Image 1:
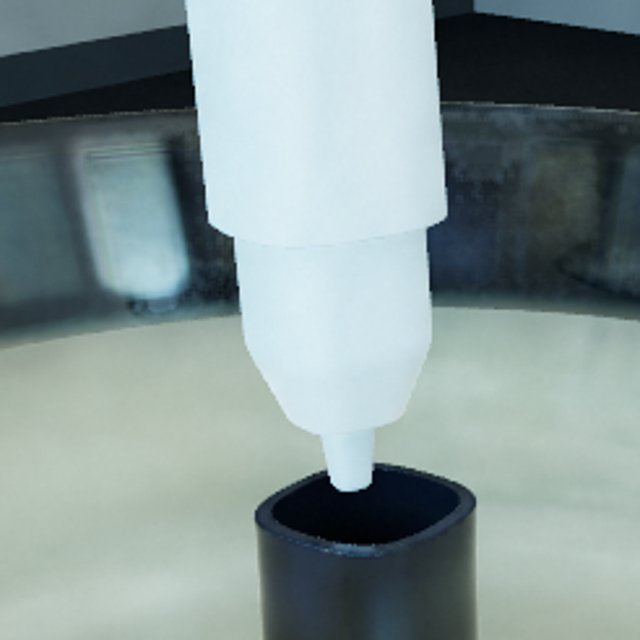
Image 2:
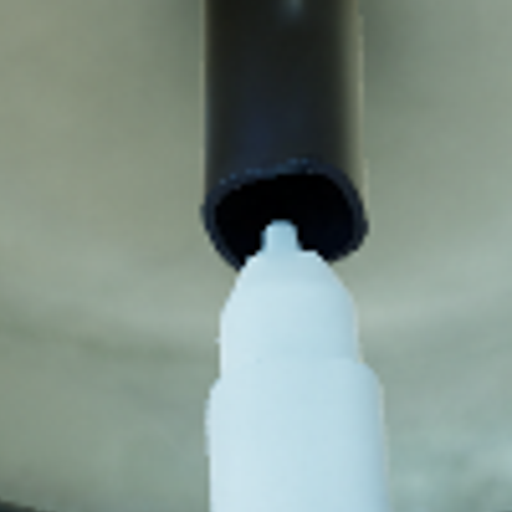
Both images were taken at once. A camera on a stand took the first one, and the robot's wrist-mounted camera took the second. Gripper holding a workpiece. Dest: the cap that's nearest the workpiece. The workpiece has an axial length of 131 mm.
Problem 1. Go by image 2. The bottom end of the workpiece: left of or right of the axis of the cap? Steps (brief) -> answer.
Leading end at (279,227), cap at (285,221)
Gap along the axis ≈ 2.4 mm
Pushed straight in, it lands at (279,210)
Its miss has a component of 5.8 px left
Scale that way ≈ 8.94 px/mm
Offset = 5.8 / 8.94 = 0.6 mm
=> Left
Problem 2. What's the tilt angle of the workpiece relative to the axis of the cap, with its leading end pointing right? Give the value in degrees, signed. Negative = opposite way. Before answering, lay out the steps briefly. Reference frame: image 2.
Leading end at (279,227)
30 mm back along its center line: (296,448)
If it were straight, that would be at (284,452)
The difference has a component of 11.6 px right
At about 9.61 px/mm, that's 11.6 / 9.61 = 1.2 mm
Its rear end leans asin(1.2 / 30) = 2° that way, so its leading end points left
=> -2
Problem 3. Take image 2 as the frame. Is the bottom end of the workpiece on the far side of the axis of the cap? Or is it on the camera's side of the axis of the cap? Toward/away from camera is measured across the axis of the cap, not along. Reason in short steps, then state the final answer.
Image 2: leading end at (279,227), cap at (285,221)
Image 1: leading end at (352,489), cap at (366,505)
Let g be the gap along the axis, d the offset away from image 2's camera, and s the offset to the right in image 2
s ≈ -0.6 mm
In image 2 it looks 0.6 mm out along the axis: 0.75 g + 0.66 d = 0.6
In image 1 it looks -1.2 mm across the axis (right is positive): 0.84 d - 0.54 s = -1.2
Solving: g = 2.4 mm, d = -1.8 mm
=> Camera's side
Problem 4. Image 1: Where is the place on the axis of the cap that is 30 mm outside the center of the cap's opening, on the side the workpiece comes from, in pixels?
(353,184)
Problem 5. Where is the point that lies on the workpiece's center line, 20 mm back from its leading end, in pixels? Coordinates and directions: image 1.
(333,275)
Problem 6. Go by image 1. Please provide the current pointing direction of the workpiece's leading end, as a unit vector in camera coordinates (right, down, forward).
[0.00, 0.94, 0.33]
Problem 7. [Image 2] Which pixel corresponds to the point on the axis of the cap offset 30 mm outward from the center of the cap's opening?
(290,443)
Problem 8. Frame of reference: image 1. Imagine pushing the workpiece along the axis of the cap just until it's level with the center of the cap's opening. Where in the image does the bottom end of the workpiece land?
(353,513)
